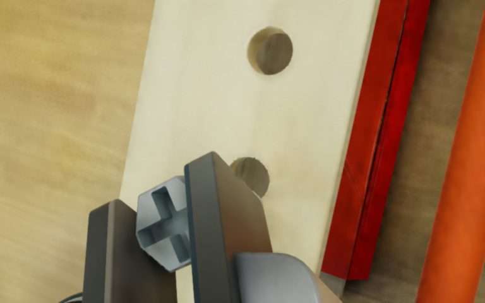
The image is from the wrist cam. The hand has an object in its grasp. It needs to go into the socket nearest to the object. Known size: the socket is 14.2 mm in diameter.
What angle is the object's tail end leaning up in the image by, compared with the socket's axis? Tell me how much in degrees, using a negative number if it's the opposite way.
2.9

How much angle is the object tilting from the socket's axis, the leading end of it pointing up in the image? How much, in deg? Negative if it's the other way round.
-2.9

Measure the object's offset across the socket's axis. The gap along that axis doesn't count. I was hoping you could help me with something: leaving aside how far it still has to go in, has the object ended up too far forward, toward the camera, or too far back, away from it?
forward
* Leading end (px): (252, 205)
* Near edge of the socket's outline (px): (267, 173)
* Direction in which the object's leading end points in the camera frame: [0.33, 0.03, 0.94]
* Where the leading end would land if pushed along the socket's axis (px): (259, 202)
